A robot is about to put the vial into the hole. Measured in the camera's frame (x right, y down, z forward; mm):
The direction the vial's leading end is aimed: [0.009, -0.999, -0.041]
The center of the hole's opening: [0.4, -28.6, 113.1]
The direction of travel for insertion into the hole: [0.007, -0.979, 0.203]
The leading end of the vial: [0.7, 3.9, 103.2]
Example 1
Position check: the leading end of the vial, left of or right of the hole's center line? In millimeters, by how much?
Right, 0.5 mm

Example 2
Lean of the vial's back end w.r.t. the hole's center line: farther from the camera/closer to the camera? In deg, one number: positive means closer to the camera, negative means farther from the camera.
-14

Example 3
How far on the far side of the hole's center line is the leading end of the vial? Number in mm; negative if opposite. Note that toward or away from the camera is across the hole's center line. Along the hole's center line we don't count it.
-3.1

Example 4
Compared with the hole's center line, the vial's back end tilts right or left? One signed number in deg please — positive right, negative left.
0
